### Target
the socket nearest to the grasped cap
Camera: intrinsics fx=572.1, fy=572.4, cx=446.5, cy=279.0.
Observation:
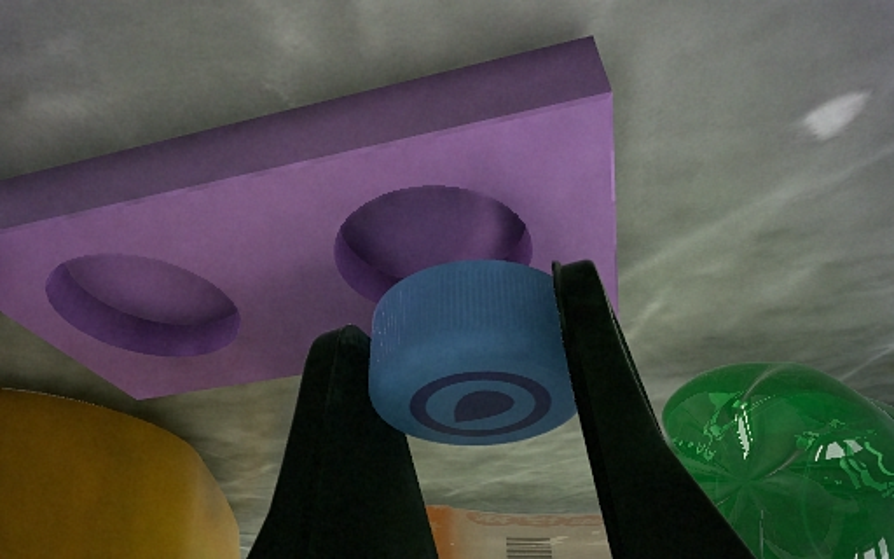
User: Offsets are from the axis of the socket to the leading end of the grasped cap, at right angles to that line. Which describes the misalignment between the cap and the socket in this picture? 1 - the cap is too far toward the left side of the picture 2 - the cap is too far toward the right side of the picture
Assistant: 2

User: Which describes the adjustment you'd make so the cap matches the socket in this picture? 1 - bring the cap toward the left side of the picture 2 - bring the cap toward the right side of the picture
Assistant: 1
